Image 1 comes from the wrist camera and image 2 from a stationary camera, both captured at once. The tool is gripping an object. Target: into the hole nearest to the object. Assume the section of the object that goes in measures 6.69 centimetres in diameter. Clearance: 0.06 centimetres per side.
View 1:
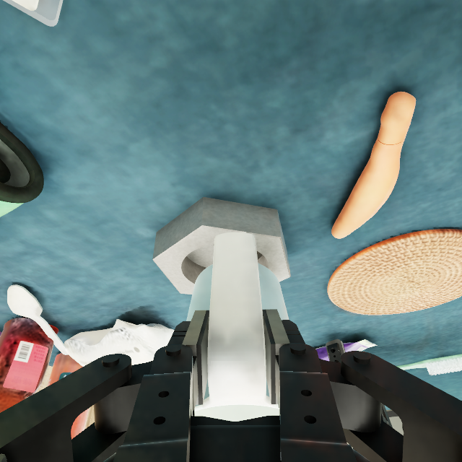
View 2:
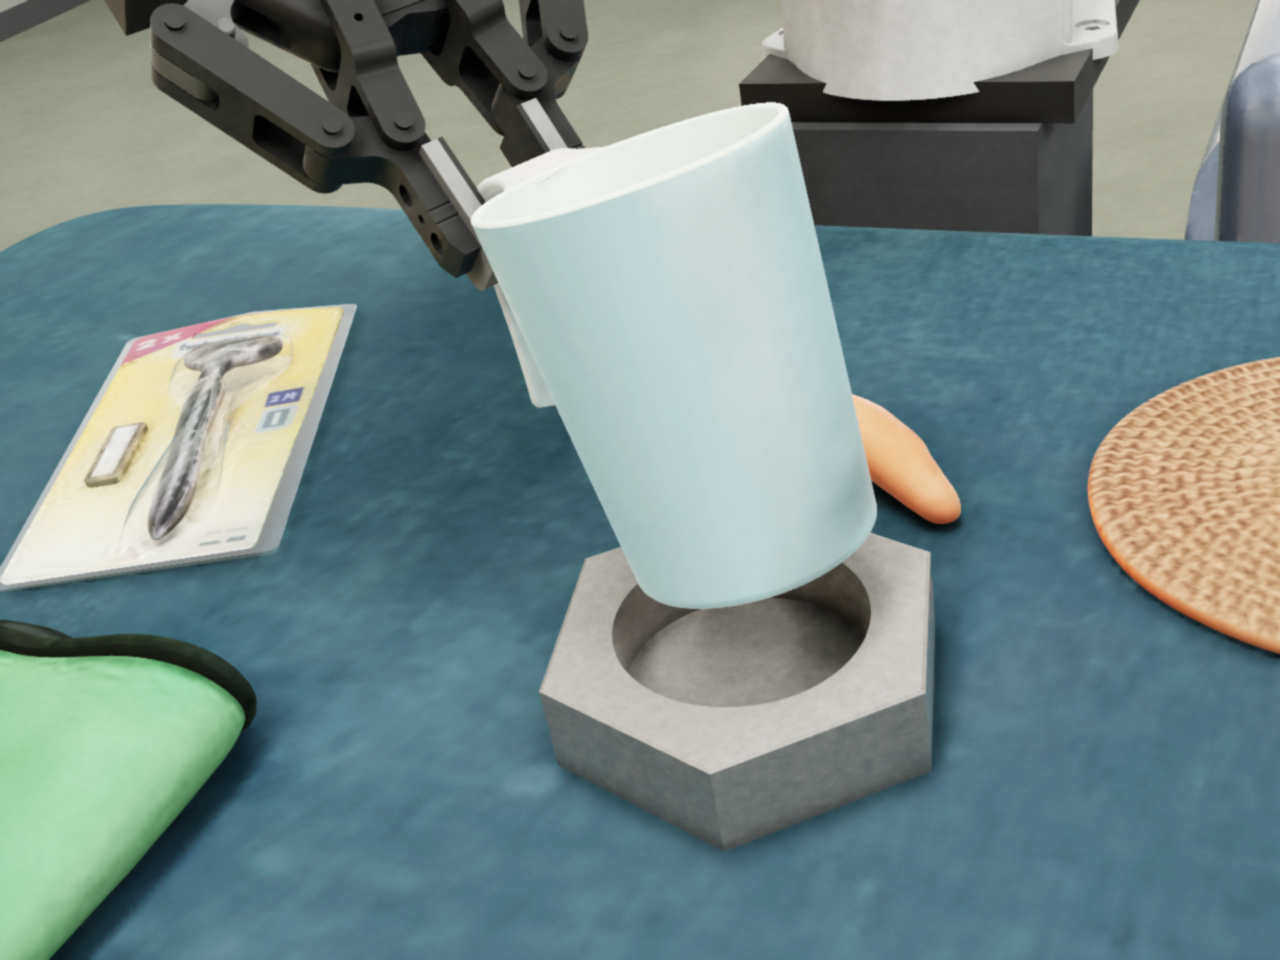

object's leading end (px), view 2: [757, 547]
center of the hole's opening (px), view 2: [740, 618]
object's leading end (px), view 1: [237, 289]
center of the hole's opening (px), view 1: [224, 269]

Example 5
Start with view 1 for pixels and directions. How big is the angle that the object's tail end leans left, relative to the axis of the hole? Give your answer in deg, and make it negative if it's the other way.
1

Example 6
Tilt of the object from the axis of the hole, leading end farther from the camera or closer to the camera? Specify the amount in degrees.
15 degrees farther

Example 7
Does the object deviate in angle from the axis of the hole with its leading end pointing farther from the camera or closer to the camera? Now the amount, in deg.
15 degrees farther
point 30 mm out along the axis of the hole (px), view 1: [225, 304]
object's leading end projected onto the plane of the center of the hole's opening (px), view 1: [236, 268]

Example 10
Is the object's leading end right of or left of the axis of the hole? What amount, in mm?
8.9 mm right

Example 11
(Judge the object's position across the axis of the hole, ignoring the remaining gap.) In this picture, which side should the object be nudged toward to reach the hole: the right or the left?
It should be nudged toward the left.
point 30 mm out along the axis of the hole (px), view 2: [725, 525]
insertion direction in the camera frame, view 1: [-0.02, -0.79, 0.62]
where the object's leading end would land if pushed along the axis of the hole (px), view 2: [765, 602]
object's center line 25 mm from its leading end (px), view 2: [728, 461]
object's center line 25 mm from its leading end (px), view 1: [237, 316]
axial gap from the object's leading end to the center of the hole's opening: 18.1 mm

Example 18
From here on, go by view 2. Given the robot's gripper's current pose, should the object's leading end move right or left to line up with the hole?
left

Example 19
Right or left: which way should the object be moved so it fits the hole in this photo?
left
